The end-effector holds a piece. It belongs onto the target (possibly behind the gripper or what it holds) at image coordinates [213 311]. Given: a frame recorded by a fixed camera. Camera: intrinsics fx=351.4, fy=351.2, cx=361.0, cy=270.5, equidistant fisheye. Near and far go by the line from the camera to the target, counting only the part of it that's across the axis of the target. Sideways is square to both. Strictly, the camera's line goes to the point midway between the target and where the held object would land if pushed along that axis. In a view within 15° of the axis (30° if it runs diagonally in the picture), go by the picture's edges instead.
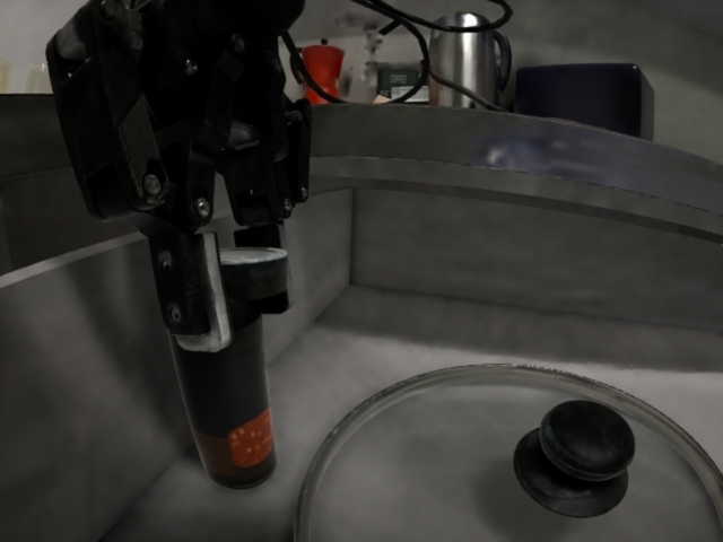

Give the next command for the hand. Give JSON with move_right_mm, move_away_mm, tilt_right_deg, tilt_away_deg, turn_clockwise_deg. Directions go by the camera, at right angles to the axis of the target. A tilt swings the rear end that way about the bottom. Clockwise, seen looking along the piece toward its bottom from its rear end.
{"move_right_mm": -9.6, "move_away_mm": 8.9, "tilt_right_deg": -1, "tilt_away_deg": -8, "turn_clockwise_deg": 0}
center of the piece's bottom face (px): (235, 288)
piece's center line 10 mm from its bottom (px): (233, 261)
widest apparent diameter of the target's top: 96 px
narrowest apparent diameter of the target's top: 40 px
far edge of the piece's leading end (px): (232, 278)
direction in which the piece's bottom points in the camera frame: [-0.01, 0.98, 0.18]
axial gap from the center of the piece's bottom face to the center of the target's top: 12.7 mm
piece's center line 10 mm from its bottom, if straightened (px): (233, 262)
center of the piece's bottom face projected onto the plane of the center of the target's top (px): (237, 318)
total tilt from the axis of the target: 8 degrees
